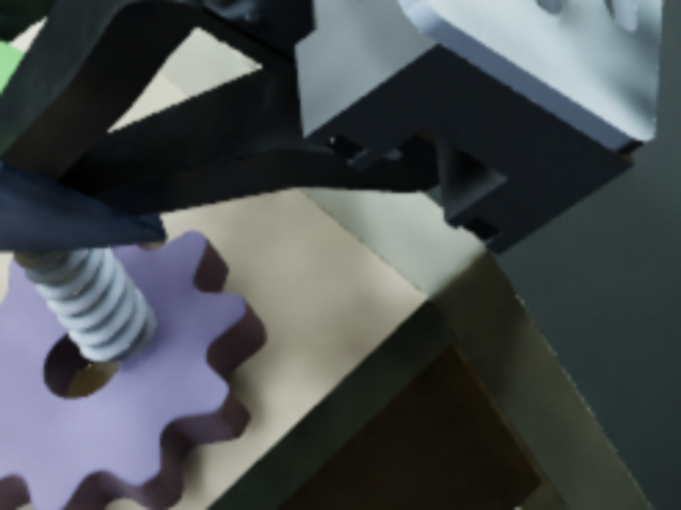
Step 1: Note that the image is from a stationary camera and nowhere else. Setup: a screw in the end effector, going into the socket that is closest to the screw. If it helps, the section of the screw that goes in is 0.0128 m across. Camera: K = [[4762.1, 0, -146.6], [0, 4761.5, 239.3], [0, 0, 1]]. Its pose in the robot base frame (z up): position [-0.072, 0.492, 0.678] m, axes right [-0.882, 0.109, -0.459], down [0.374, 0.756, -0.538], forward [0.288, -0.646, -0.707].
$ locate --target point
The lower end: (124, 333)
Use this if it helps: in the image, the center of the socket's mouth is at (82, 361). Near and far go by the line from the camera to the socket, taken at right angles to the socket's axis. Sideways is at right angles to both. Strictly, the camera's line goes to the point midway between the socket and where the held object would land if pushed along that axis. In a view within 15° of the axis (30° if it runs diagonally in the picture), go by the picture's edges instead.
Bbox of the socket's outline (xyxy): [42, 324, 122, 398]
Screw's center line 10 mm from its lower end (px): (97, 296)
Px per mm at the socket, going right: 6.5
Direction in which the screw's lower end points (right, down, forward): [0.44, 0.58, 0.68]
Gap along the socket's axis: 0.8 mm
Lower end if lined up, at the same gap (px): (80, 358)
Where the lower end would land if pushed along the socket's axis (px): (126, 336)
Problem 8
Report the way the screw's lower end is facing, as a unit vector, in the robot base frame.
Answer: [0.03, 0.05, -1.00]
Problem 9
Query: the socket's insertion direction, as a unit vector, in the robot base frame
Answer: [0.00, 0.00, -1.00]
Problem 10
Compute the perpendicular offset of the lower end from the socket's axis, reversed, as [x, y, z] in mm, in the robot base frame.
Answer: [7.7, 1.2, 0.0]
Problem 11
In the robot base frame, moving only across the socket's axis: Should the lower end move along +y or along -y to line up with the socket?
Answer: +y
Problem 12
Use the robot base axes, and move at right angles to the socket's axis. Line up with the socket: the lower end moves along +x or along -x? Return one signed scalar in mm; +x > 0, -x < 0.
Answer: 7.7
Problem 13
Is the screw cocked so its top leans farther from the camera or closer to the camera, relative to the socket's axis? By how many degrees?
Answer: 2 degrees farther
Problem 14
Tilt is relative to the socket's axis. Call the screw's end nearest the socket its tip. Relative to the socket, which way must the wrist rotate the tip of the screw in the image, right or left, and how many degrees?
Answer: Right, 2 degrees
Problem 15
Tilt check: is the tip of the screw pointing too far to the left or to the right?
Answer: left
